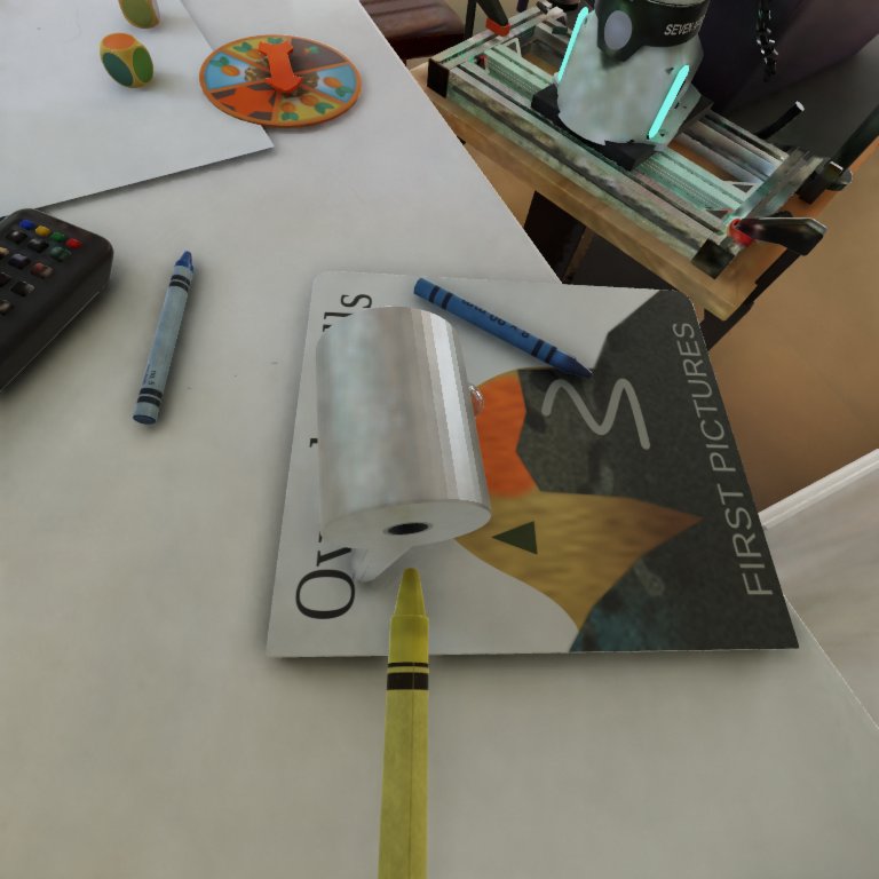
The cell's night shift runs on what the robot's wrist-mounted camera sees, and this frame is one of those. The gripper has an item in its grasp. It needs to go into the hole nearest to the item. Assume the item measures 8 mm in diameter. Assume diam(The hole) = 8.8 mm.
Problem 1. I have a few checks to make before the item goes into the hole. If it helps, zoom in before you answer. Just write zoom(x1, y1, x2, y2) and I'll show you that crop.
zoom(280, 500, 500, 720)
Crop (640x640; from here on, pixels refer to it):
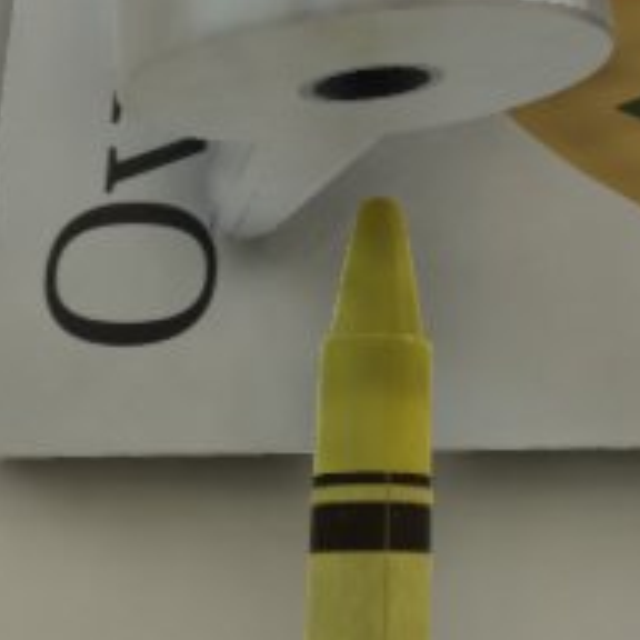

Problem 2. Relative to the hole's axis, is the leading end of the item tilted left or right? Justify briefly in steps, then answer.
Leading end at (380, 197)
20 mm back along its center line: (372, 496)
If it were straight, that would be at (411, 494)
The difference has a component of 39.1 px left
At about 14.91 px/mm, that's 39.1 / 14.91 = 2.6 mm
Its back end leans asin(2.6 / 20) = 7° that way, so its leading end points right
Answer: Right

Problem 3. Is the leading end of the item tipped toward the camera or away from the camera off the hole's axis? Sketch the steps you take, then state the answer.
If it were straight, the item would be seen about 80° from end-on
It's seen about 75° from end-on
Its back end leans 80 - 75 = 5° toward the camera, so its leading end points away from the camera
Answer: Away

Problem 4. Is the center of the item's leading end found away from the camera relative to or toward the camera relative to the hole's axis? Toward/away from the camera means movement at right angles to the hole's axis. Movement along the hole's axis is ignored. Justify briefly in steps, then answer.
Leading end at (380, 197), hole at (371, 84)
Gap along the axis ≈ 7.5 mm
Pushed straight in, it lands at (370, 98)
Its miss has a component of 13.8 px away from the camera
Scale that way ≈ 3.22 px/mm
Offset = 13.8 / 3.22 = 4.3 mm
Answer: Away
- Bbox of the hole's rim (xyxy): [312, 67, 431, 99]
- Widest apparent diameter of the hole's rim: 120 px
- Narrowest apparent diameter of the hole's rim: 30 px
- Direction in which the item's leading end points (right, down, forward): [0.00, -0.86, 0.51]
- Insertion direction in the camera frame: [-0.13, -0.90, 0.41]
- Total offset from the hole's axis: 4.3 mm
